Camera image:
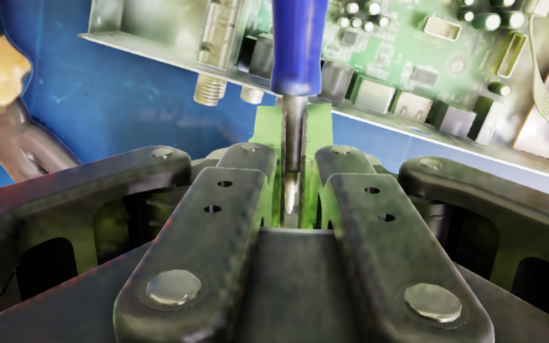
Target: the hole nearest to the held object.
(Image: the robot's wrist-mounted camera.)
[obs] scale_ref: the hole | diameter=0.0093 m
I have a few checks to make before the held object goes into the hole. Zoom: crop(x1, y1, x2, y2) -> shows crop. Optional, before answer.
crop(230, 140, 350, 260)
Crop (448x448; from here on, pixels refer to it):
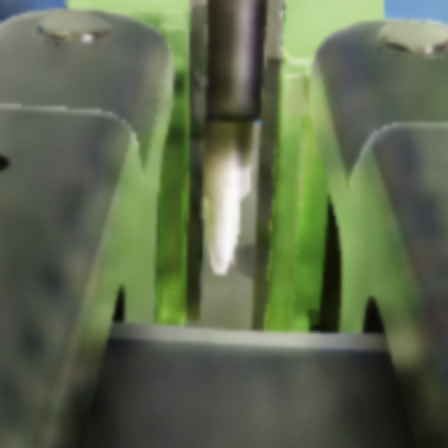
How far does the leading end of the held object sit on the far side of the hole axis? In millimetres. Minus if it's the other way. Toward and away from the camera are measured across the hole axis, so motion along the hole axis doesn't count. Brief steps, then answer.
Leading end at [219, 272], hole at [283, 262]
Gap along the axis ≈ 1.1 mm
Pushed straight in, it lands at [219, 283]
Its miss has a component of 25.0 px closer to the camera
Scale that way ≈ 4.83 px/mm
Offset = 25.0 / 4.83 = 5.2 mm
=> -5.2
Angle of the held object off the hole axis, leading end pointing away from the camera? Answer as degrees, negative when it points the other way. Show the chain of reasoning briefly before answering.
If it were straight, the held object would be seen about 65° from end-on
It's seen about 72° from end-on
Its back end leans 72 - 65 = 7° farther from the camera, so its leading end points closer to the camera
=> -7
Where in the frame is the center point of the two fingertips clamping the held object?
[231, 16]
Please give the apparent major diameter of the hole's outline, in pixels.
105 px
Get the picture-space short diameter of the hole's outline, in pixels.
44 px
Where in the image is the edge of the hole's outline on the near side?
[283, 285]
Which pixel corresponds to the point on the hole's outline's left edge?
[231, 259]
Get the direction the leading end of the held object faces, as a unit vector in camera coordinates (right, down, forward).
[-0.04, 0.97, 0.22]
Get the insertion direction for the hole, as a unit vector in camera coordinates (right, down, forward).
[-0.04, 0.94, 0.34]
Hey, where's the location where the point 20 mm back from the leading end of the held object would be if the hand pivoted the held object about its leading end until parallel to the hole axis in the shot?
[231, 51]
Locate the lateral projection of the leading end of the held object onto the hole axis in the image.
[284, 251]
